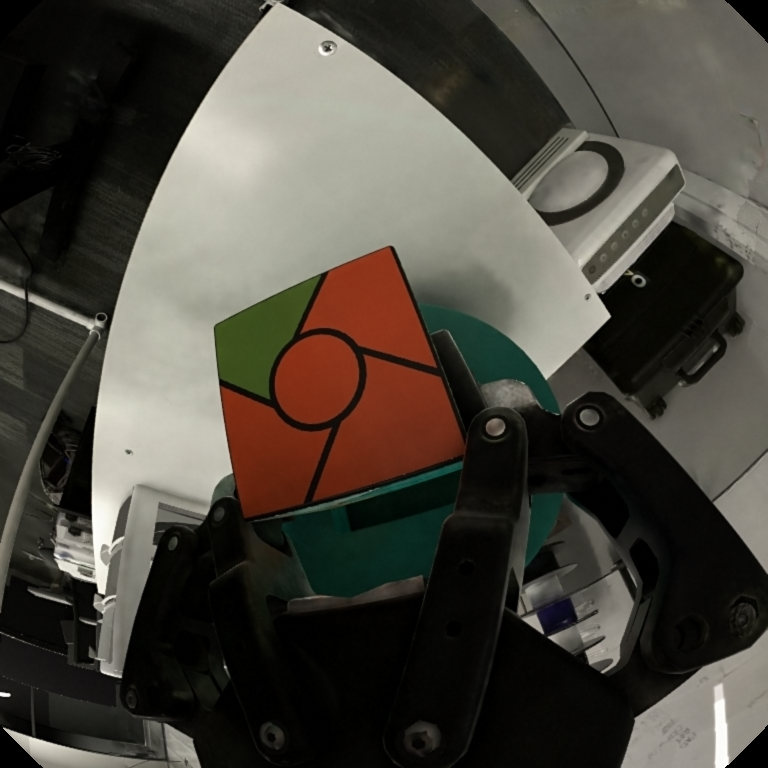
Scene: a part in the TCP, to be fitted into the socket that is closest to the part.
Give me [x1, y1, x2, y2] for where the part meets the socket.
[180, 250, 620, 690]
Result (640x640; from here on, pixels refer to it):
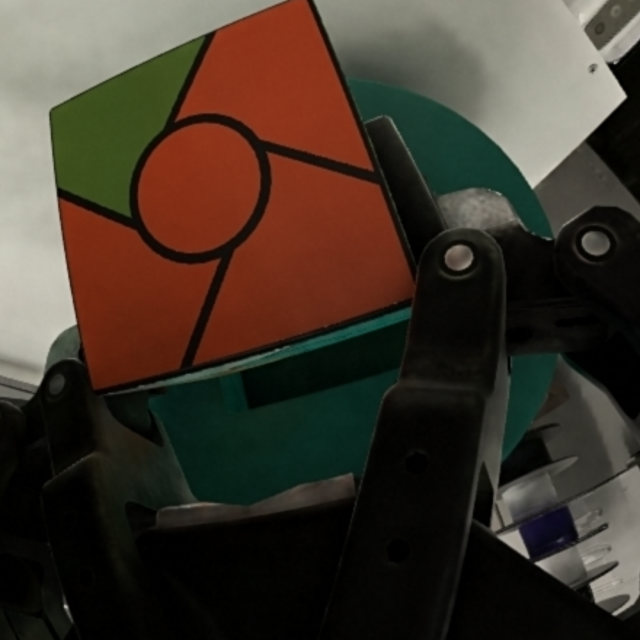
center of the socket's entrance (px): [310, 278]
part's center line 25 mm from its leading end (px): [257, 226]
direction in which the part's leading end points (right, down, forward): [0.23, 0.26, 0.94]
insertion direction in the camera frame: [0.12, 0.46, 0.88]
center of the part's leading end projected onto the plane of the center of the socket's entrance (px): [291, 258]
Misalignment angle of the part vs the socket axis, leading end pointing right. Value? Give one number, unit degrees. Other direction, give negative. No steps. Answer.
10
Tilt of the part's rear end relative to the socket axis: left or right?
left
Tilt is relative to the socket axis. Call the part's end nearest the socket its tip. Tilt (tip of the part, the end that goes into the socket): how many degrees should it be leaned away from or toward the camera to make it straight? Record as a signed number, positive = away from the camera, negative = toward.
-9°
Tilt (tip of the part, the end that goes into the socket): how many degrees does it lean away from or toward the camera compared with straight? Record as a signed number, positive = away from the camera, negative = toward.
9°
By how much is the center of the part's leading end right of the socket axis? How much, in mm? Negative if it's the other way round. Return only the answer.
-3.4
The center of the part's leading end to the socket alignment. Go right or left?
right
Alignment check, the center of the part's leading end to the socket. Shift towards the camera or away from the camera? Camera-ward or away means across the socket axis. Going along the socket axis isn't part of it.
towards
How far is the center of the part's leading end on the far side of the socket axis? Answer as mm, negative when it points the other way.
7.7
